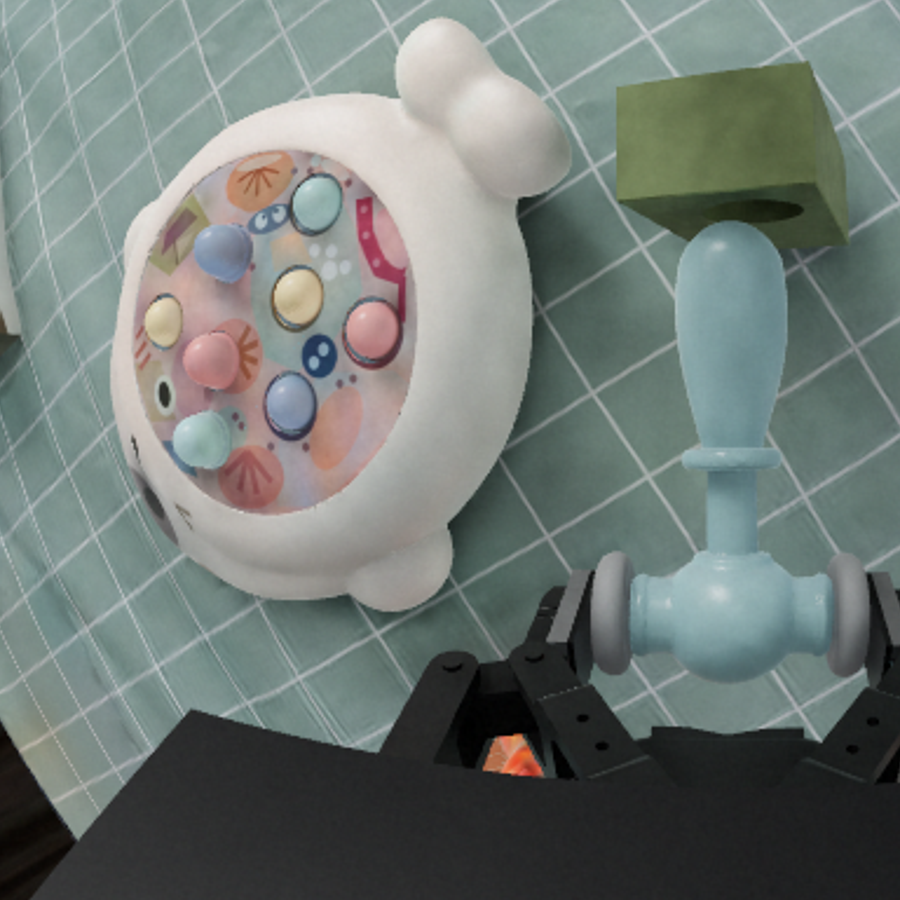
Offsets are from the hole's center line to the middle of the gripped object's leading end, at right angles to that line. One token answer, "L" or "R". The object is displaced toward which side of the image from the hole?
L

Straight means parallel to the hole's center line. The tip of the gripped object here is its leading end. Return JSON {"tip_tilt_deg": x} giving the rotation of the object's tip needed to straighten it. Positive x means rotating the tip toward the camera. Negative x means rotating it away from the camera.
{"tip_tilt_deg": 7}

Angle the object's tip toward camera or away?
toward
